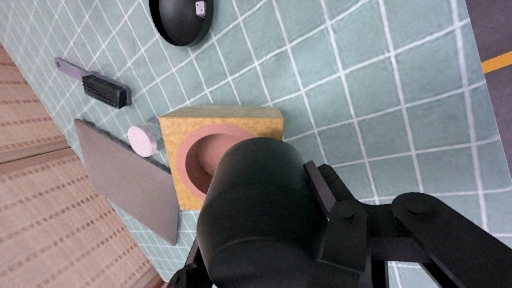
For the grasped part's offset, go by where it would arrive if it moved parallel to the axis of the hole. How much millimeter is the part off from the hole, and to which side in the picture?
35.1 mm to the right

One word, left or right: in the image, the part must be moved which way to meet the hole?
left

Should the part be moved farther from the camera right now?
Yes

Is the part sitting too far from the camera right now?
No

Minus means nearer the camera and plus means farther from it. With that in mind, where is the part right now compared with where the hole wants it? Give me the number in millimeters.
-15.5 mm
